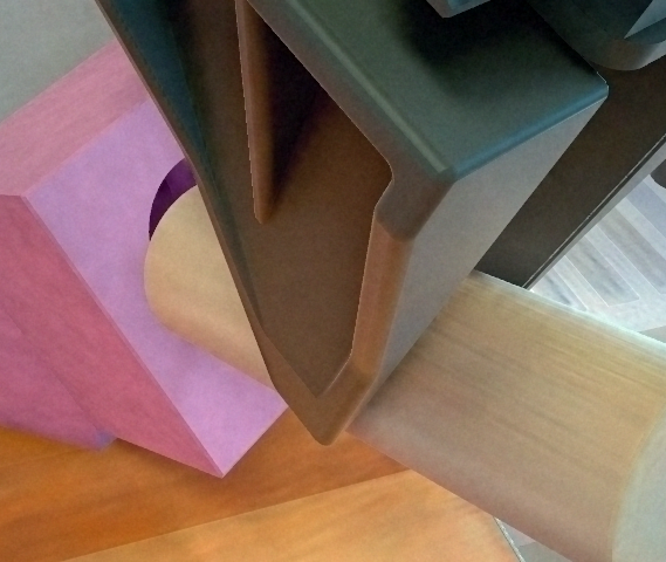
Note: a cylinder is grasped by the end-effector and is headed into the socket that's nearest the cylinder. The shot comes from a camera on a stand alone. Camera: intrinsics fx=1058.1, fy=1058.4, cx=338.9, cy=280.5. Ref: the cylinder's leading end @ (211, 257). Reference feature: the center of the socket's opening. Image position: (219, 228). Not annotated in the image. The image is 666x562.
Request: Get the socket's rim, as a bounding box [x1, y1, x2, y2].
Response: [149, 147, 282, 308]

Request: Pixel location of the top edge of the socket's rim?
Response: (227, 148)

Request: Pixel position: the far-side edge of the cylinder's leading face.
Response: (272, 261)

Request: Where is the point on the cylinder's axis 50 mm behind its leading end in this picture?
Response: (431, 362)

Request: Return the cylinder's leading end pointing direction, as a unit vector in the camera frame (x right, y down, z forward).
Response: [-0.70, -0.31, 0.65]

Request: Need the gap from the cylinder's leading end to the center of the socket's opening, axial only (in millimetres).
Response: 13.9 mm

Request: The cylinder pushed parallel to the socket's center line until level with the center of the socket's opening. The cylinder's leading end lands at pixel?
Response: (168, 252)

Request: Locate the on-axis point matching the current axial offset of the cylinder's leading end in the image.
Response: (263, 232)

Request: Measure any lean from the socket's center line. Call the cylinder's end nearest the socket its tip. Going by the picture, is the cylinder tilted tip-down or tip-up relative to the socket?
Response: tip-up

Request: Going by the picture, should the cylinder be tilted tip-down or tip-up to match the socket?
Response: tip-down

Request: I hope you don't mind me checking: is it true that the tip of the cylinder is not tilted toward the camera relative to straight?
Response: No

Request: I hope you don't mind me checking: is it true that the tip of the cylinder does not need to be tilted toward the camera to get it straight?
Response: Yes

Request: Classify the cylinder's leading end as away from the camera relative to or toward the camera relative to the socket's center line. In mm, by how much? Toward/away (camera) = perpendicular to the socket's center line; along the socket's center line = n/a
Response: toward, 10.6 mm
